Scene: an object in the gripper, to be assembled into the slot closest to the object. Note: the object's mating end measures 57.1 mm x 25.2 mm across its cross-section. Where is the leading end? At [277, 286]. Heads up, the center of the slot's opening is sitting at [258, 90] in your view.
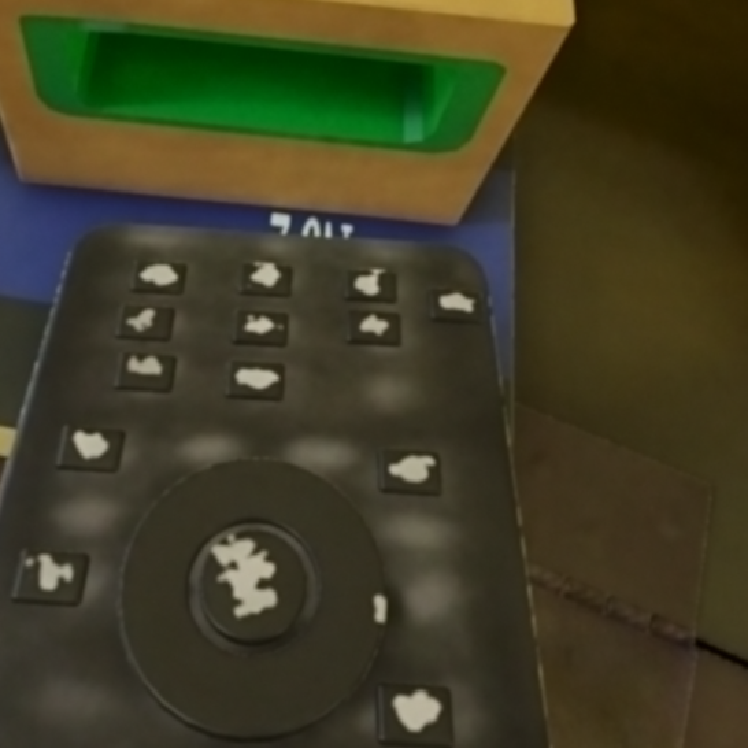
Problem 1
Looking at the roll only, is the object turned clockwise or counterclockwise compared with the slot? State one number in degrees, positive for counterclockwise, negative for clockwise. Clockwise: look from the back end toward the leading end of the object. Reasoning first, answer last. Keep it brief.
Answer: Across its leading end, its midline runs from [96, 274] to [459, 298]
Matched to the slot, that would run from [95, 266] to [457, 306]
So it's rolled about 4° counterclockwise
Answer: +4
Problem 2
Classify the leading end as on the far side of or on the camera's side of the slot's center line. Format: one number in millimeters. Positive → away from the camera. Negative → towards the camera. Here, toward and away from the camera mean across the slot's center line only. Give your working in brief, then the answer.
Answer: Leading end at [277, 286], slot at [258, 90]
Gap along the axis ≈ 30.9 mm
Pushed straight in, it lands at [293, 93]
Its miss has a component of 0.6 px away from the camera
Scale that way ≈ 2.81 px/mm
Offset = 0.6 / 2.81 = 0.2 mm
Answer: +0.2
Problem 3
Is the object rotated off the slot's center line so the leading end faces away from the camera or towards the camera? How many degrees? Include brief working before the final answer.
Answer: If it were straight, the object would be seen about 73° from end-on
It's seen about 49° from end-on
Its back end leans 73 - 49 = 24° towards the camera, so its leading end points away from the camera
Answer: 24° away
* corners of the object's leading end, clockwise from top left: [92, 217], [469, 241], [450, 351], [99, 328]
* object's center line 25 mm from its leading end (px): [265, 446]
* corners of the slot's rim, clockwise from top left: [63, 25], [462, 68], [427, 145], [78, 109]
